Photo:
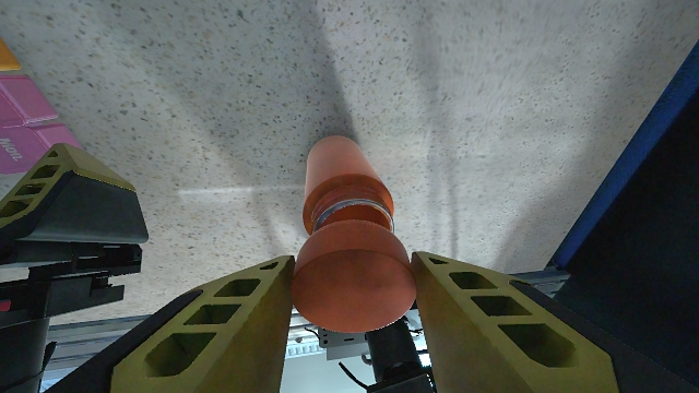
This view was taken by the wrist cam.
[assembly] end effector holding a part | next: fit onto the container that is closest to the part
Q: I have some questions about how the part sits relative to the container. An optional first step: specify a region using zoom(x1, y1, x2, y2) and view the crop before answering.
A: zoom(280, 140, 460, 320)
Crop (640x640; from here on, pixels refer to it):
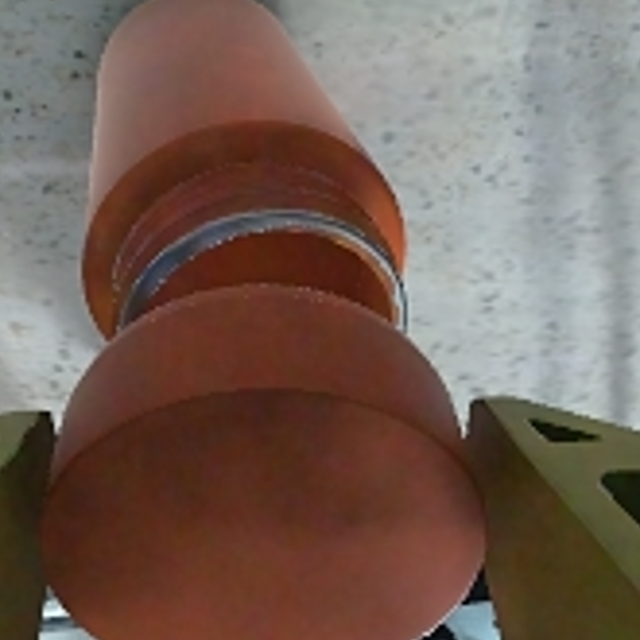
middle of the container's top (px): [266, 342]
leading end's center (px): [258, 438]
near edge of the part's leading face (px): [222, 286]
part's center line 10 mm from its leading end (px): [261, 499]
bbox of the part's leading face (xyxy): [70, 284, 445, 559]
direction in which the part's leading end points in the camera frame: [-0.02, -0.47, 0.88]
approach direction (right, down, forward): [-0.14, -0.48, 0.86]
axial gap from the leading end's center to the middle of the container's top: 9.2 mm
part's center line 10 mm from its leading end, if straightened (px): [271, 500]
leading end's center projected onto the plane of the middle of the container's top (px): [248, 389]
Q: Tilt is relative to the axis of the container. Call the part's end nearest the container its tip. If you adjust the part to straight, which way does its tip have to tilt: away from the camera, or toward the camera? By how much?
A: Toward the camera, 3 degrees
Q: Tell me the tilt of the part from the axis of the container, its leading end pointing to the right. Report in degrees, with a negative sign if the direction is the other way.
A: 7
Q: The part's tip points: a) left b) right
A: b
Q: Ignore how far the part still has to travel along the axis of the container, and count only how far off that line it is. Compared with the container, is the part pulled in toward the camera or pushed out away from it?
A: Pushed out
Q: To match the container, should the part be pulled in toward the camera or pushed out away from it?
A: Pulled in
